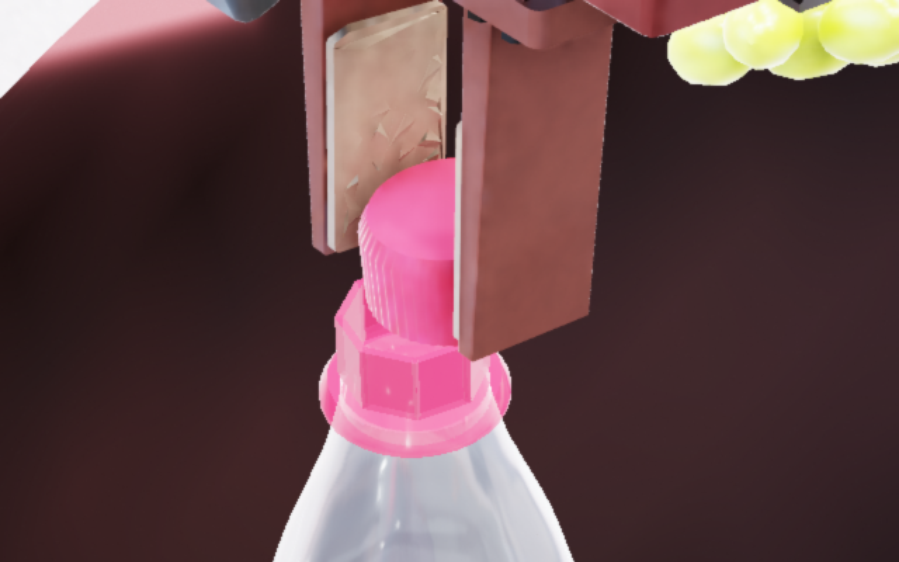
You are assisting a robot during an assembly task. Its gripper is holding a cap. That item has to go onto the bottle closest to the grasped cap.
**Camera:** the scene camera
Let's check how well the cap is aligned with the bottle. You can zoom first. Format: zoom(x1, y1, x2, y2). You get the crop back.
zoom(240, 70, 630, 460)
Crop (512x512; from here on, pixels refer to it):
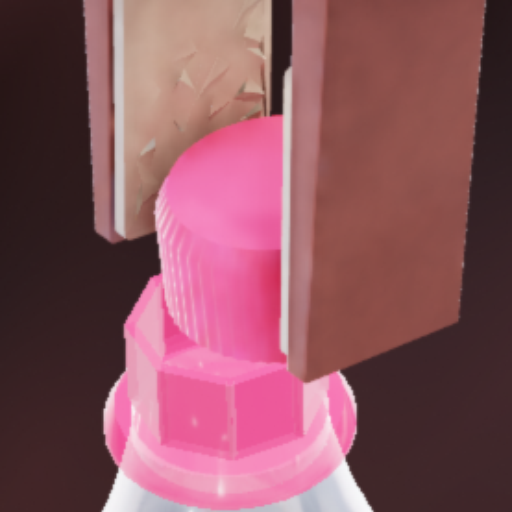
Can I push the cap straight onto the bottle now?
No. Tilt the cap's top 3.4° to the right and 2.3° nearer to the camera, pivoting on its leading end. Move the cap 7.9 mm to the left and 1.6 mm further from the camera. Then guide it straight on.
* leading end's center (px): (288, 285)
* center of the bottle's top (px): (225, 319)
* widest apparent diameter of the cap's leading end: 247 px
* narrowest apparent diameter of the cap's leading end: 152 px
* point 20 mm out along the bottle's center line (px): (220, 193)
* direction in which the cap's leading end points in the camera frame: [0.09, 0.79, 0.61]
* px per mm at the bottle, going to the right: 8.1
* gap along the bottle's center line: 6.4 mm
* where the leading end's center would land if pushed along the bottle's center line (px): (290, 325)
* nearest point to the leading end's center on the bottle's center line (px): (224, 279)
